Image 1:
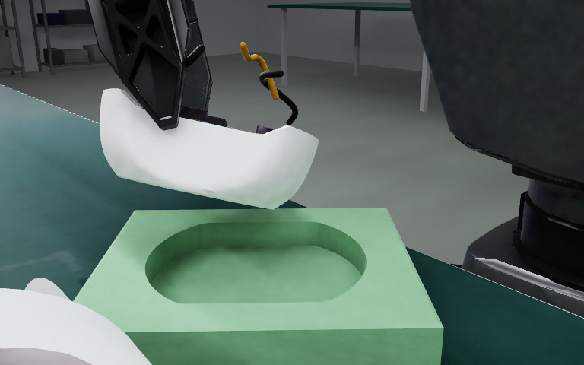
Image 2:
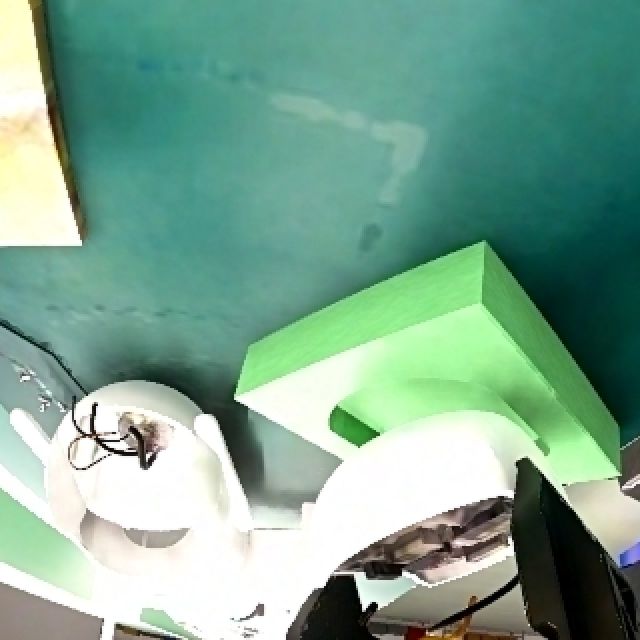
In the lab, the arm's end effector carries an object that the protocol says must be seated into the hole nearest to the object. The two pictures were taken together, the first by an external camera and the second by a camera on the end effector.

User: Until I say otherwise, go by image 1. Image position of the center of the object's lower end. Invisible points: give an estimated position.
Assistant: x=197, y=193
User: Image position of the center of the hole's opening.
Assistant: x=256, y=256
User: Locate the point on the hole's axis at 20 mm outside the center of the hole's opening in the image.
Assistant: x=255, y=206
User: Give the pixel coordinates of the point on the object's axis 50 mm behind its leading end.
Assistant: x=225, y=65
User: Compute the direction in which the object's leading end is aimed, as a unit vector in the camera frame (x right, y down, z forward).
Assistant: [-0.21, 0.98, -0.04]
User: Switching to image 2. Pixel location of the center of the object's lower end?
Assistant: x=423, y=465
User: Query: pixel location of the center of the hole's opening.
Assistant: x=440, y=439
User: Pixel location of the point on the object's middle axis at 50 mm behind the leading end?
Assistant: x=479, y=620
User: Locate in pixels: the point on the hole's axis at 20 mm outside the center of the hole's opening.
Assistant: x=435, y=490
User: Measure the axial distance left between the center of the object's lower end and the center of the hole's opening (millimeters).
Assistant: 21.4 mm
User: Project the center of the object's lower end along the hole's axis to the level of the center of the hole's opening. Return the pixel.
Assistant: x=429, y=404
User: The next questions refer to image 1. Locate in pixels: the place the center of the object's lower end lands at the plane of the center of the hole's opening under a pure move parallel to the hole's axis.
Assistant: x=200, y=244
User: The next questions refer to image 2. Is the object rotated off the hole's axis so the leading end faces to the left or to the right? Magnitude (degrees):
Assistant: Left, 24°
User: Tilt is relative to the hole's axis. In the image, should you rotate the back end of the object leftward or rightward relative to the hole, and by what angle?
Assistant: Leftward, 24°
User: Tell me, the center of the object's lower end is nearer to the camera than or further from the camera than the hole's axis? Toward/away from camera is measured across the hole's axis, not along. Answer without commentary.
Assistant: Nearer
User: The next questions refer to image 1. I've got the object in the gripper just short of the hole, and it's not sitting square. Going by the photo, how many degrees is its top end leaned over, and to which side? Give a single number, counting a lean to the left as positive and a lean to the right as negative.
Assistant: -15°
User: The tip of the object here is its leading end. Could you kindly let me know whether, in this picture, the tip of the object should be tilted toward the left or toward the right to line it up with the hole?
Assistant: The tip should be tilted toward the right.
